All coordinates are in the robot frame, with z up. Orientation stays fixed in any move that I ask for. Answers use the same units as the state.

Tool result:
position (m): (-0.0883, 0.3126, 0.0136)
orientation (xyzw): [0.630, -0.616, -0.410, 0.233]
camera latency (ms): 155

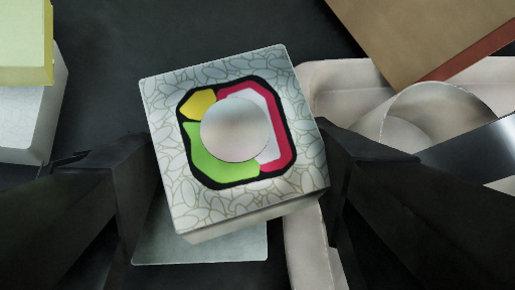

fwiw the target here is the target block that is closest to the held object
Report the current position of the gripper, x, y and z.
(-0.0883, 0.3126, 0.0136)

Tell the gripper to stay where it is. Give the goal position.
(-0.0883, 0.3126, 0.0136)
